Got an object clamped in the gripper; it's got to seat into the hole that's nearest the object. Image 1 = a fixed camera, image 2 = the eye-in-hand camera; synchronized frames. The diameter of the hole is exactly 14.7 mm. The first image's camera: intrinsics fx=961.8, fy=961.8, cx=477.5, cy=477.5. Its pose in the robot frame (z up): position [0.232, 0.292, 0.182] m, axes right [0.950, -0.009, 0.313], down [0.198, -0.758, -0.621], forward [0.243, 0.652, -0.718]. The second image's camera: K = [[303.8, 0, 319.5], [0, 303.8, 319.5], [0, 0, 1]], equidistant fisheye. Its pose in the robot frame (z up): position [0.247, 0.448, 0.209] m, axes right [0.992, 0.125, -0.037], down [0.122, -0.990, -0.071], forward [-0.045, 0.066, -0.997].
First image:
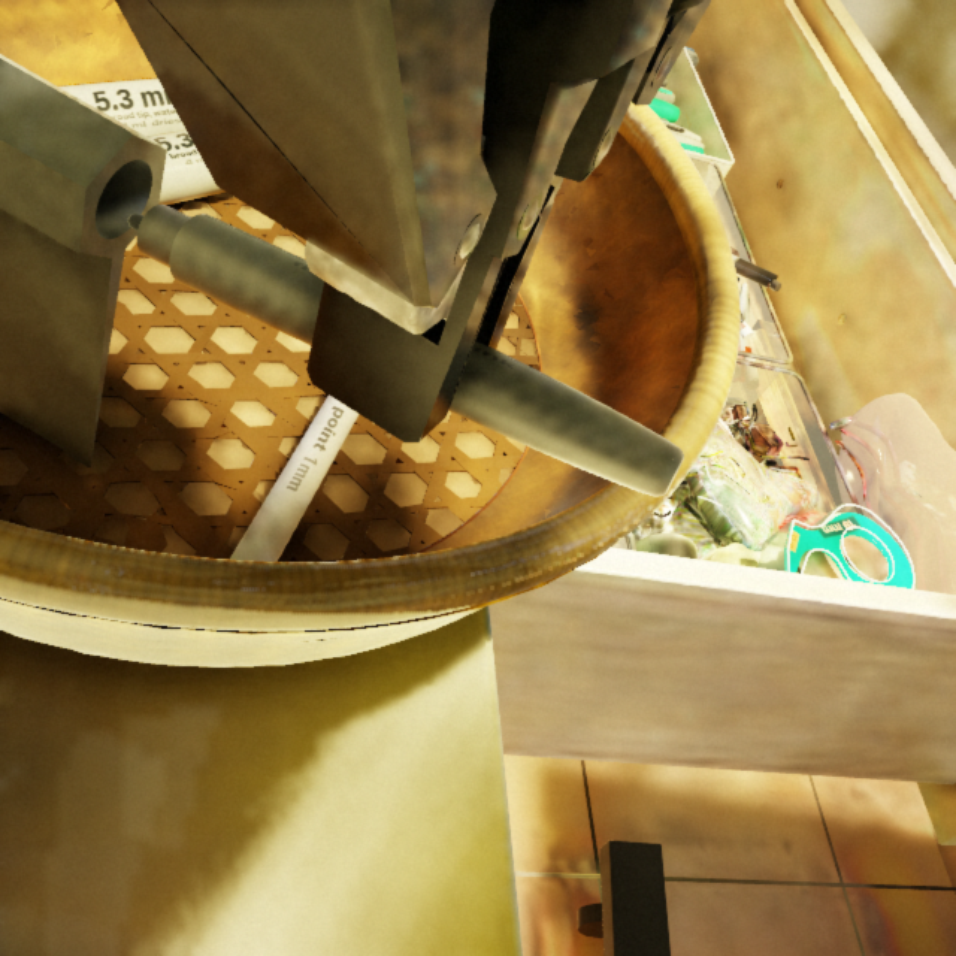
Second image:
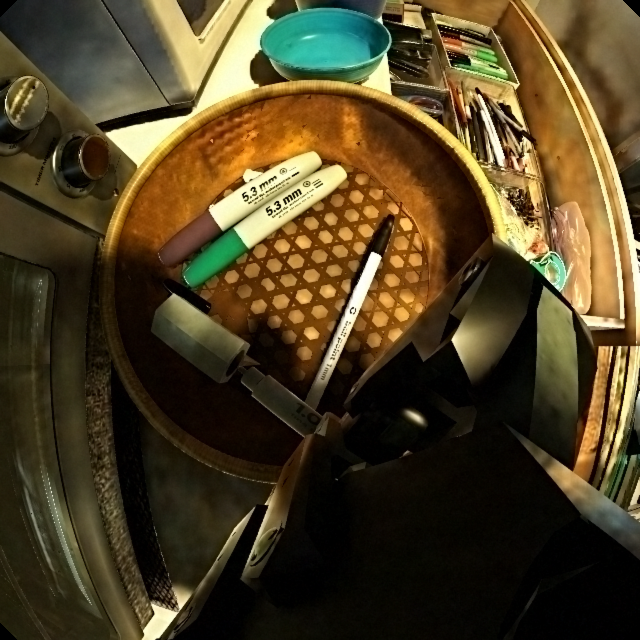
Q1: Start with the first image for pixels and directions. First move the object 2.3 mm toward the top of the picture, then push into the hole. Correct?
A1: No. Tilt the object's back end 3 degrees toward the bottom of the picture and 9 degrees further from the camera, pivoting on its leading end. Then make that move, and guide it straight in.

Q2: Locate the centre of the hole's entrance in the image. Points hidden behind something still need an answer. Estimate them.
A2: (124, 199)

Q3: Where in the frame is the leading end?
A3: (130, 218)

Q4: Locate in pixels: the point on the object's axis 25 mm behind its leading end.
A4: (251, 277)

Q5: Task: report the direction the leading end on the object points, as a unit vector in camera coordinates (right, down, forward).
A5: [-0.87, -0.44, 0.22]

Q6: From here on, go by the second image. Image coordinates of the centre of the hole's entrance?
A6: (235, 363)

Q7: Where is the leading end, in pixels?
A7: (239, 367)

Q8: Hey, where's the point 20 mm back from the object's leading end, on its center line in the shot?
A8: (271, 395)

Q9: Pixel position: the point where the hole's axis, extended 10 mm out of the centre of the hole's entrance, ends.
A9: (253, 375)

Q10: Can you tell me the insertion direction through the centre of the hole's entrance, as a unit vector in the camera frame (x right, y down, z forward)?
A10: [-0.85, -0.53, 0.07]

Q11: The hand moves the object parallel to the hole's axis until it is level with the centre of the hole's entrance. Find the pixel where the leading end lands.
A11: (235, 364)

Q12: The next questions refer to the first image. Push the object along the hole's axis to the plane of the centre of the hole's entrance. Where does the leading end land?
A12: (120, 212)

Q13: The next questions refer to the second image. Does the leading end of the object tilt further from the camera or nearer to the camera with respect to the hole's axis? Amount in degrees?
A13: further, 8 degrees

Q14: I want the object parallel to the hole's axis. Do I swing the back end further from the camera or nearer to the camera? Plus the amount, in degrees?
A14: further, 8 degrees
